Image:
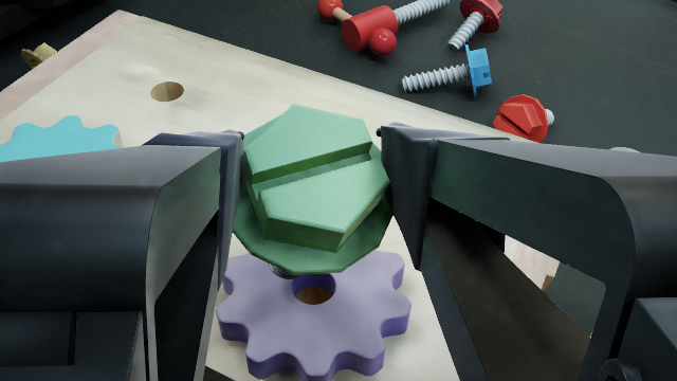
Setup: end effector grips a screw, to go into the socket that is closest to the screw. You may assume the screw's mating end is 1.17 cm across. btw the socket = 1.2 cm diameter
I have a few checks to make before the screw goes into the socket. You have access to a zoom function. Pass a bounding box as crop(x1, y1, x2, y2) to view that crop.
crop(170, 50, 450, 330)
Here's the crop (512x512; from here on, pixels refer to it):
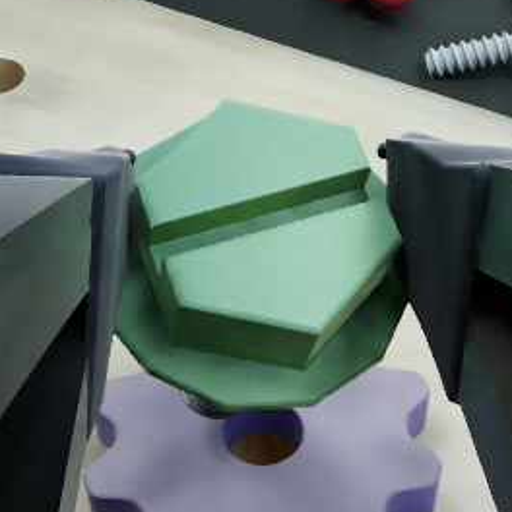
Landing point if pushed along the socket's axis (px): (215, 414)
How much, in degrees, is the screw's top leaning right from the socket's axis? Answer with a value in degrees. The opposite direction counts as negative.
7
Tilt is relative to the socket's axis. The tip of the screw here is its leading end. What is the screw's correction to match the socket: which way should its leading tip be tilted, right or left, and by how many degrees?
Right, 7 degrees
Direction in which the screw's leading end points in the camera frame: [-0.16, 0.39, 0.91]
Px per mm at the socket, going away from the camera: 5.5
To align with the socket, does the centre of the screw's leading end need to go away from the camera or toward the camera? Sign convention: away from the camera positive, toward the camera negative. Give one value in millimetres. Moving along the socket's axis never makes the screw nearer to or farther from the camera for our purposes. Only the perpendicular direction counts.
-3.3
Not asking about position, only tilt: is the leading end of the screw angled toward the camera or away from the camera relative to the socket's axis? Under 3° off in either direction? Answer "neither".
Away
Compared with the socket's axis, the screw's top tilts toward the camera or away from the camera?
Toward
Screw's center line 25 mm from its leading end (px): (231, 322)
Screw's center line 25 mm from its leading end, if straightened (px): (206, 261)
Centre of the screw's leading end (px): (213, 382)
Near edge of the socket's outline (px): (264, 464)
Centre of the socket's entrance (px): (262, 430)
